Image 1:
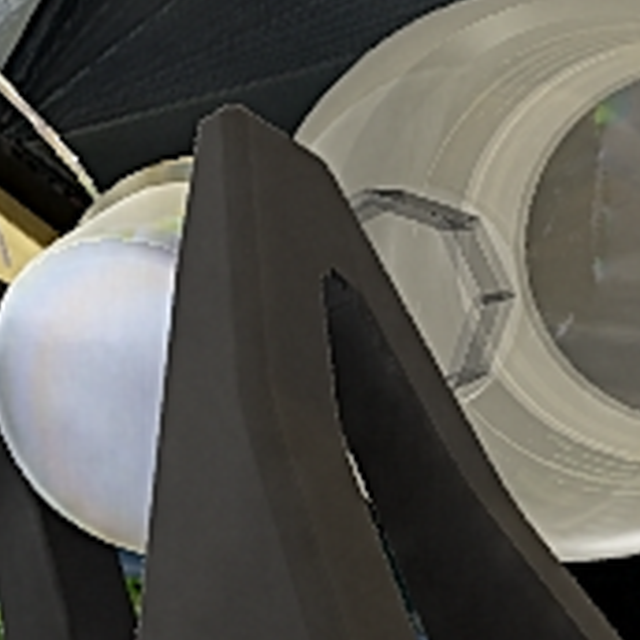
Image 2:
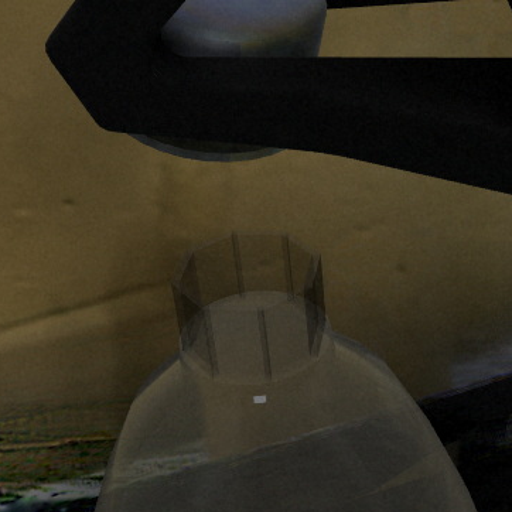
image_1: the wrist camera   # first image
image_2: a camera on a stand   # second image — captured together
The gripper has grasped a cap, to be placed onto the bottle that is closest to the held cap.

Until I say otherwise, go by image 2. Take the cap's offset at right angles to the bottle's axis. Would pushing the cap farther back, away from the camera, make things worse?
No
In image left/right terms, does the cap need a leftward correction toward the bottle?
No
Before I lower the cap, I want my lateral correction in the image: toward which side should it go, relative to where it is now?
The right.
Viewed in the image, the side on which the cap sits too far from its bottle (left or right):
Left
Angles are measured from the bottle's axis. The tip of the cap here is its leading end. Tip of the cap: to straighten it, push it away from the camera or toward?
Toward
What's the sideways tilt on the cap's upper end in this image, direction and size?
Right, 12°
